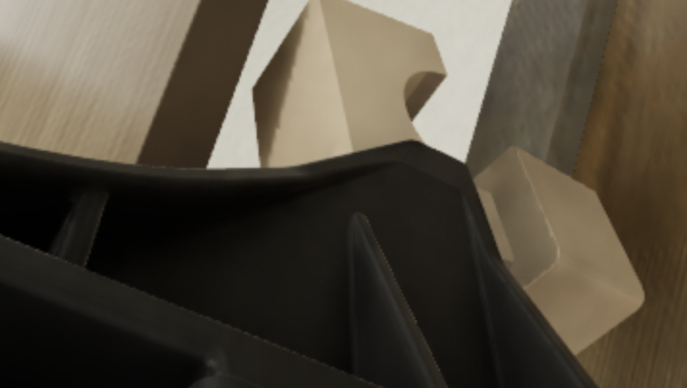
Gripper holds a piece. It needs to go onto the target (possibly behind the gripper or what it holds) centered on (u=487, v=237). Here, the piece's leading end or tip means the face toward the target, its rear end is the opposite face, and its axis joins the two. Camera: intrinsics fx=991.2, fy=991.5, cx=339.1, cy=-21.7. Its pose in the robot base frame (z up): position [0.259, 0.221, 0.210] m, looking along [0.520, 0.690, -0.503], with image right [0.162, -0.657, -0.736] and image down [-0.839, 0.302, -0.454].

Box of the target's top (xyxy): [423, 142, 564, 339]
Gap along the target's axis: 23.2 mm
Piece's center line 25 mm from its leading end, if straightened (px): (333, 135)
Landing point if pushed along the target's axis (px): (506, 222)
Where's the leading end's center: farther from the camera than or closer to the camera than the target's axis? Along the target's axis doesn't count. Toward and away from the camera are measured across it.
Closer
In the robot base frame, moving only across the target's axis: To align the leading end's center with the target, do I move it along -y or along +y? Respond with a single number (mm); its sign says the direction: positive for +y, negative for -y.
4.6
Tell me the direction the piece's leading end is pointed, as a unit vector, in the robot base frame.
[0.05, -0.19, -0.98]
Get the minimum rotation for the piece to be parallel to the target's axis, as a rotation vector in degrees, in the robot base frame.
[11, 3, 0]
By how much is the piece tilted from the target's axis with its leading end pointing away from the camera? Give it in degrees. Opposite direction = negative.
-9
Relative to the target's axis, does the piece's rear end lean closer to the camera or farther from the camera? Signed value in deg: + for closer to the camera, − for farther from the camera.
-9
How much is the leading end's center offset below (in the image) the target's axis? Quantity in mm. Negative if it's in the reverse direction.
-4.3
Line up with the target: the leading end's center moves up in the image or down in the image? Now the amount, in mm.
Down, 4.3 mm
